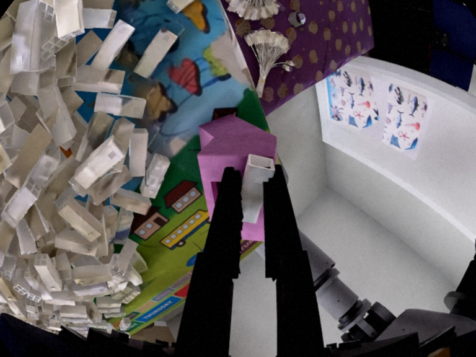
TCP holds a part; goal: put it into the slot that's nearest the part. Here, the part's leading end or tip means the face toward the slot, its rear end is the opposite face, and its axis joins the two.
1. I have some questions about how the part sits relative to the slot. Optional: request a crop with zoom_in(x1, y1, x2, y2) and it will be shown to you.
zoom_in(180, 40, 390, 250)
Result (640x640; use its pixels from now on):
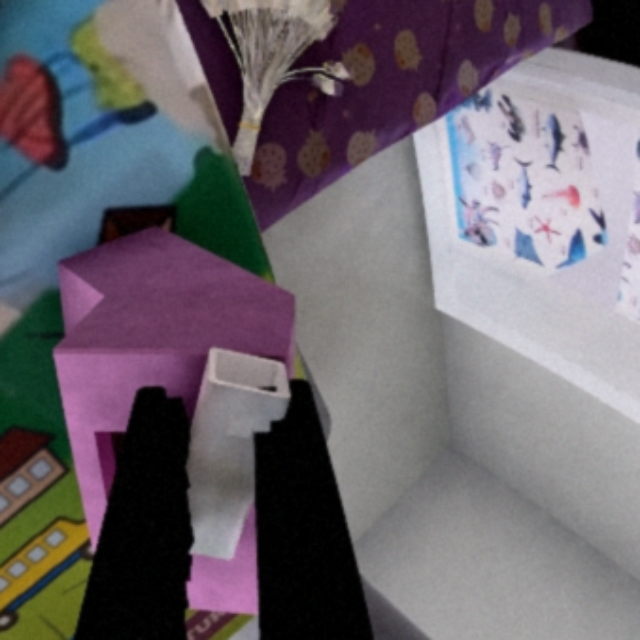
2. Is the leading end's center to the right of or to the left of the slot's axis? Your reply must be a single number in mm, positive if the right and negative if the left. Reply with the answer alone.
+7
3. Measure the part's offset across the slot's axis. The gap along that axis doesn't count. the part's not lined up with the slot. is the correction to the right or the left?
to the left
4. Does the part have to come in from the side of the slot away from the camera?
No
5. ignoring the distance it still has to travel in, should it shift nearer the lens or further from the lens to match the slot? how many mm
further from the lens, 21 mm
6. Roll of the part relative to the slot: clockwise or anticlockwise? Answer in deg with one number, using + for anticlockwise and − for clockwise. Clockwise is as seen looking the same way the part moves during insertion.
-16
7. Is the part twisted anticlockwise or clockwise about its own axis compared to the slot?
Clockwise
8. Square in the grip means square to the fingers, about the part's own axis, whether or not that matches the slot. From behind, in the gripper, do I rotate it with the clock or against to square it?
against
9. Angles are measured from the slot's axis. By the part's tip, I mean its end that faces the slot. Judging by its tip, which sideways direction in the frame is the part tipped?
Left
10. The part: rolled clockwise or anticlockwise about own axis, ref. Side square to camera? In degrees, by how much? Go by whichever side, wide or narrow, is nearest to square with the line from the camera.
Clockwise, 13°
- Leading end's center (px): [224, 439]
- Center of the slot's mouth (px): [147, 512]
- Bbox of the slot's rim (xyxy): [94, 430, 194, 582]
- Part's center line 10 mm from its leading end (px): [223, 484]
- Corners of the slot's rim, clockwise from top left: [94, 430], [181, 434], [194, 582], [120, 574]
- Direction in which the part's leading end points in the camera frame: [0.07, -0.51, 0.86]
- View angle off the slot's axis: 42°
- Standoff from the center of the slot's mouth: 4 mm
